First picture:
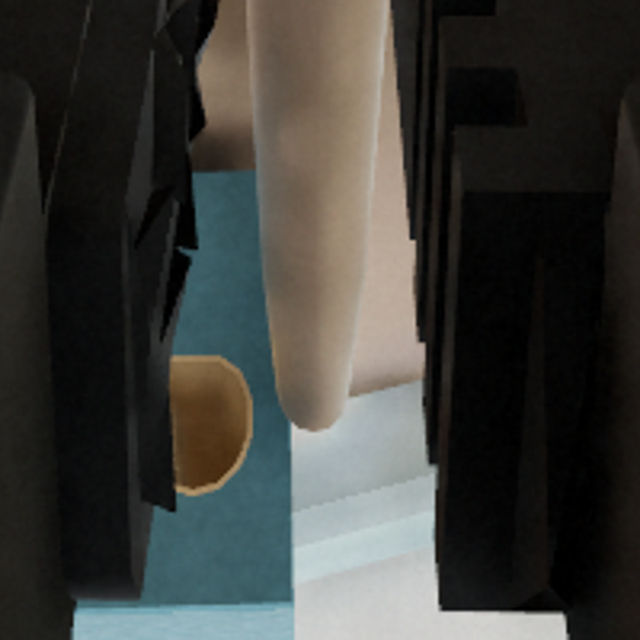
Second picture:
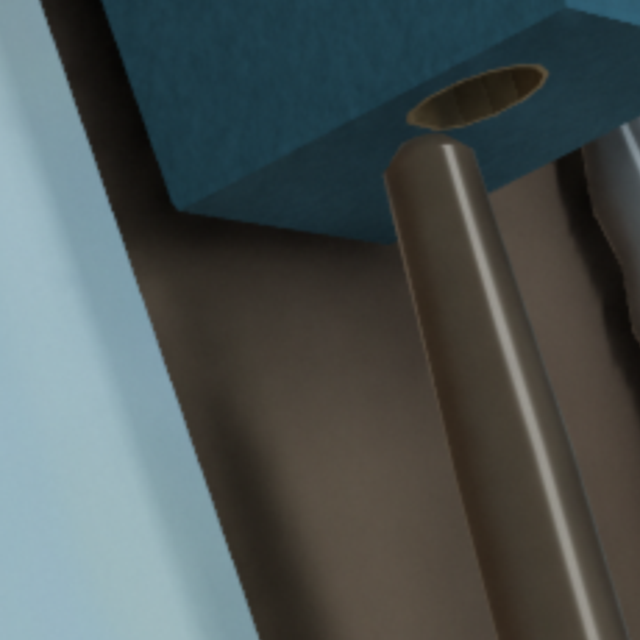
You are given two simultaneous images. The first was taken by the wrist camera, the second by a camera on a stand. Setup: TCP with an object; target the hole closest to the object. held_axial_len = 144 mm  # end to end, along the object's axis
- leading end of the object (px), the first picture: (312, 396)
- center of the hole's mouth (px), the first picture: (193, 419)
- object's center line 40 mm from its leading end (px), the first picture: (314, 108)
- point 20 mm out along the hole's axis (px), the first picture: (180, 321)
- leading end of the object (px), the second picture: (421, 140)
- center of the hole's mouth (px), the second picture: (478, 98)
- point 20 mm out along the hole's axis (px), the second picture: (581, 382)
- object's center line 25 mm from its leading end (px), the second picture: (527, 519)
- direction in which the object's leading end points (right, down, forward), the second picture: [-0.27, -0.95, 0.17]
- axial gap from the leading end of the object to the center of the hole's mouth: 4.0 mm
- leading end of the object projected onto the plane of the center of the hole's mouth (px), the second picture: (401, 82)
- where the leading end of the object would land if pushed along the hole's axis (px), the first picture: (312, 414)
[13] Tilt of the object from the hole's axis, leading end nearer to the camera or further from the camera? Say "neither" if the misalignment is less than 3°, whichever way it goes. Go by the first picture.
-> nearer
